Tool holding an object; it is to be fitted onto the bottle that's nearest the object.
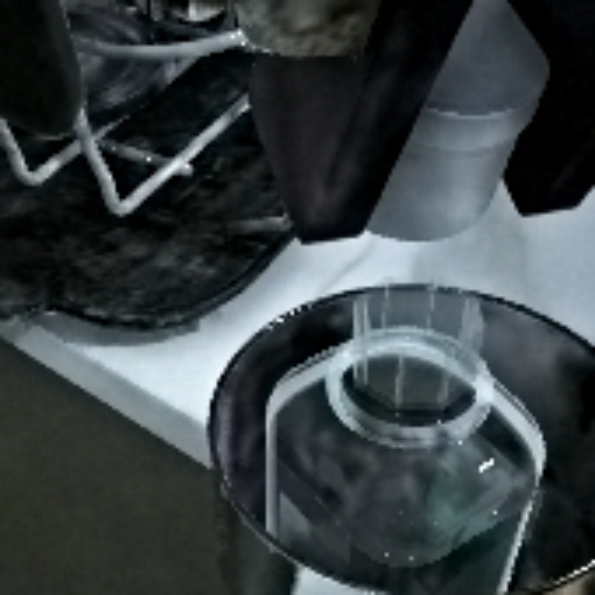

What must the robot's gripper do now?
Tilt the object's tail end 10.1 degrees left and 10.2 degrees away from the camera, pivoting on its bottom. Shift the object 4.7 mm right and 2.2 mm away from the camera. Then push it straight on.
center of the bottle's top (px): (419, 312)
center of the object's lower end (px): (399, 171)
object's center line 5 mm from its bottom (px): (410, 139)
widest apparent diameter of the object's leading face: 191 px
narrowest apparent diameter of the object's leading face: 131 px
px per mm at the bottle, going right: 7.3
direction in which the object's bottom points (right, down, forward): [-0.13, 0.51, 0.85]
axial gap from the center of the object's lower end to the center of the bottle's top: 22.8 mm
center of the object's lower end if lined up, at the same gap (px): (439, 164)
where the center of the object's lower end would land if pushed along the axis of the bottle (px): (383, 318)
